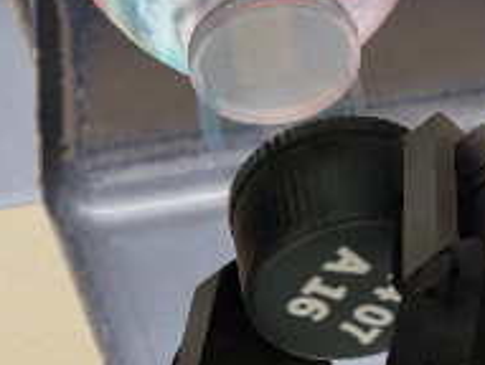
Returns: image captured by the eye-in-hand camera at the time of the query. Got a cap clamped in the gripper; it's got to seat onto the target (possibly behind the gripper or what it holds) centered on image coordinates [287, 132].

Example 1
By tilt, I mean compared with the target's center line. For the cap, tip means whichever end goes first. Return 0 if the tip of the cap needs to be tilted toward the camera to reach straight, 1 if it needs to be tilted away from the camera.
0
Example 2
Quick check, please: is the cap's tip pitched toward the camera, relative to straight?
No
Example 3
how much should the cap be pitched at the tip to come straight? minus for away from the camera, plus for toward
+6.1°
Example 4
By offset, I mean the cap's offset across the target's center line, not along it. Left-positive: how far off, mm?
-5.2 mm
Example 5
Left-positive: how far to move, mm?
5.2 mm
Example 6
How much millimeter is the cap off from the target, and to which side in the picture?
5.2 mm to the right
